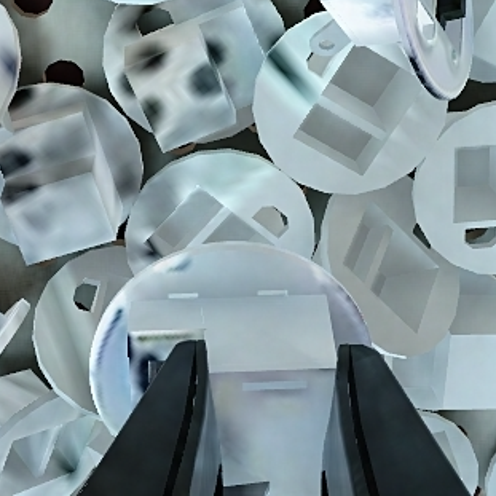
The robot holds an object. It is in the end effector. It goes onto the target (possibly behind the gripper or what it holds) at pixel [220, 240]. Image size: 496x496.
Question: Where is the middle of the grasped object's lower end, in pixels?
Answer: (231, 359)

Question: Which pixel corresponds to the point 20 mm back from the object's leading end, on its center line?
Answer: (237, 485)

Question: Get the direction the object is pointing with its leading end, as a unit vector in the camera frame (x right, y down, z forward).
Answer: [-0.03, -0.27, 0.96]

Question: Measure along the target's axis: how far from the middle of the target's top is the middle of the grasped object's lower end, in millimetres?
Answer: 47.2 mm

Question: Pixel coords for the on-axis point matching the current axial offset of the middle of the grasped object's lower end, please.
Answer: (238, 428)

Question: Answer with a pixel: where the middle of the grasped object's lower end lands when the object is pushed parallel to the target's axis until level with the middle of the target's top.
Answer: (215, 188)

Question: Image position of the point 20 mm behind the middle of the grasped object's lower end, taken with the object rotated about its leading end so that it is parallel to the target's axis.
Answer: (243, 485)

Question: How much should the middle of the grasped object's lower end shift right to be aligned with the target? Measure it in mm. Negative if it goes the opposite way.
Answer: 0.0

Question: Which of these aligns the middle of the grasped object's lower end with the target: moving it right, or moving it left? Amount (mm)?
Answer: 0.0 mm

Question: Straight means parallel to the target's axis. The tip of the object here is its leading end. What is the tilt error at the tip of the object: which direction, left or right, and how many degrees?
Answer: Right, 2°

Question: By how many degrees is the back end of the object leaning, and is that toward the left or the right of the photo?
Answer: 2°, toward the left.

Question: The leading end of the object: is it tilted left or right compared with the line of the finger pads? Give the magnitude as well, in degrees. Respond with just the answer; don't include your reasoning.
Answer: Left, 4 degrees

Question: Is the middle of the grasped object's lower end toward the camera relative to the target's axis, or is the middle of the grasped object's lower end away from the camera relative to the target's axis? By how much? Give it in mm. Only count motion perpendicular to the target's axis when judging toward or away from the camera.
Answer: Toward, 10.0 mm
